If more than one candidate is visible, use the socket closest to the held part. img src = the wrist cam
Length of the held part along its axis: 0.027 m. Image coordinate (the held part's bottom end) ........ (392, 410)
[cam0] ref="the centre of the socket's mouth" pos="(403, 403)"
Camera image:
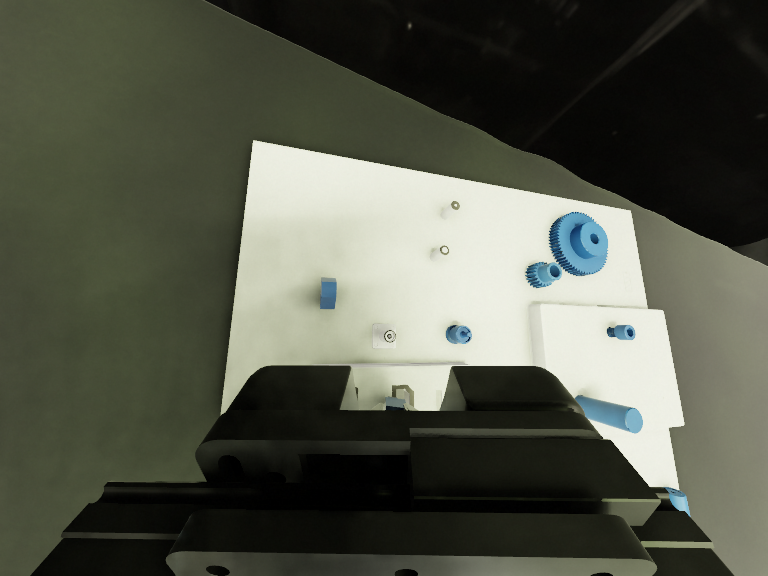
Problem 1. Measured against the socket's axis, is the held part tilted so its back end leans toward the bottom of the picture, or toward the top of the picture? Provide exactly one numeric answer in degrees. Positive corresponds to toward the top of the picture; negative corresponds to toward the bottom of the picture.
-2.5

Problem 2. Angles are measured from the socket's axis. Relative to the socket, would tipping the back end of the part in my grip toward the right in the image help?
Yes

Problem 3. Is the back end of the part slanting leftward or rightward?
It slants leftward.

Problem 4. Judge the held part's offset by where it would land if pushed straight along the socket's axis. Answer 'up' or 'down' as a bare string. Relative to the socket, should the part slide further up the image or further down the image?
up

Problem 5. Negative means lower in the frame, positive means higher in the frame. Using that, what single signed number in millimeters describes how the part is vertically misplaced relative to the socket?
-2.6 mm
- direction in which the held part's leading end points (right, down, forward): [0.00, 0.13, 0.99]
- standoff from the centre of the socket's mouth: 4.5 mm
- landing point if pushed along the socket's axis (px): (390, 408)
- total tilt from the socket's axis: 15.4 deg
